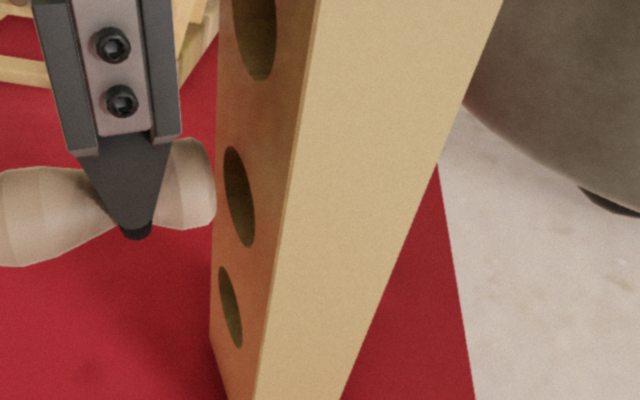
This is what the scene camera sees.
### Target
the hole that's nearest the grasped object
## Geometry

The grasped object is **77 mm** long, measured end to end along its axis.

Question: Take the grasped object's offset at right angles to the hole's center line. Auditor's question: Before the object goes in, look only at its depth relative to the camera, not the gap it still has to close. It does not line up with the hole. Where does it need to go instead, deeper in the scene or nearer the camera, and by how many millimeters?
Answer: Deeper in the scene, 5.5 mm

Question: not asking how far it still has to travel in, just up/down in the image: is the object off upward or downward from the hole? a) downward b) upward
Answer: b

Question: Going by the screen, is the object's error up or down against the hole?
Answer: The error is up on the screen.

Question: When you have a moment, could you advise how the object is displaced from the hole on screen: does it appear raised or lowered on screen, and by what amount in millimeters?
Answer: Raised, 5.8 mm
